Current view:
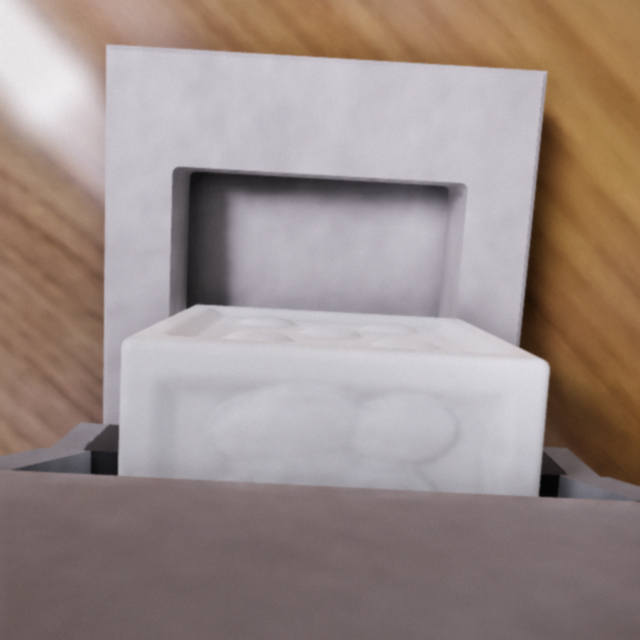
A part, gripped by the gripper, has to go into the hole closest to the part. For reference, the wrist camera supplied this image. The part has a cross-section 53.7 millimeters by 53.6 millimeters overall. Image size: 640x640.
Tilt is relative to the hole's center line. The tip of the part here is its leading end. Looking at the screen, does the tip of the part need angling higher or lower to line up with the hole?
Higher
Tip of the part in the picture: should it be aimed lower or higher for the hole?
higher
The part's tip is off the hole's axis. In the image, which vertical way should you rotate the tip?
Up
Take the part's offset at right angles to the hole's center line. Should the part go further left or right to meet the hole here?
left
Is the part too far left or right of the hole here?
right
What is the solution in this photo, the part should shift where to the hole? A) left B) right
A
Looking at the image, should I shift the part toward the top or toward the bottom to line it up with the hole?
Shift it toward the top of the image.
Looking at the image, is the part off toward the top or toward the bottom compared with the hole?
It's off toward the bottom of the image.
